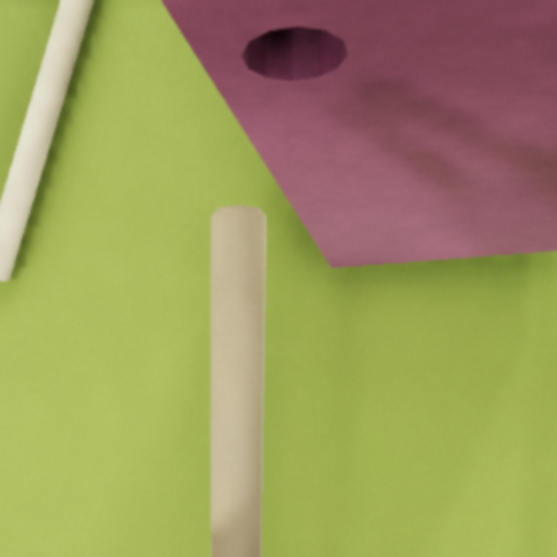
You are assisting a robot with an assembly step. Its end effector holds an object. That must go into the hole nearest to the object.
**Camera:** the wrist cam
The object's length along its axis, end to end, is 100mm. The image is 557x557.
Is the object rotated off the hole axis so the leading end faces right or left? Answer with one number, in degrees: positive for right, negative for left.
1
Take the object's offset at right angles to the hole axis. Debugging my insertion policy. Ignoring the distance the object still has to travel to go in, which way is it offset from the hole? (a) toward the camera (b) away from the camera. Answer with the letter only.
a
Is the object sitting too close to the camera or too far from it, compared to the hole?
Too close
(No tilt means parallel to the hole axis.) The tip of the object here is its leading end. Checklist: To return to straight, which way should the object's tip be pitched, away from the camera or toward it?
The tip should be pitched 7° away from the camera.
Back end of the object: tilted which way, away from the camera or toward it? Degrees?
Away from the camera, 7°
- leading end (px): (238, 209)
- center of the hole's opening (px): (294, 55)
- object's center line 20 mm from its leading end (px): (236, 475)
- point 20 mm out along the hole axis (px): (292, 325)
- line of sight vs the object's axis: 80 degrees
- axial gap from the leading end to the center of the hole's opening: 11.9 mm
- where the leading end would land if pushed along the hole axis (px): (238, 41)
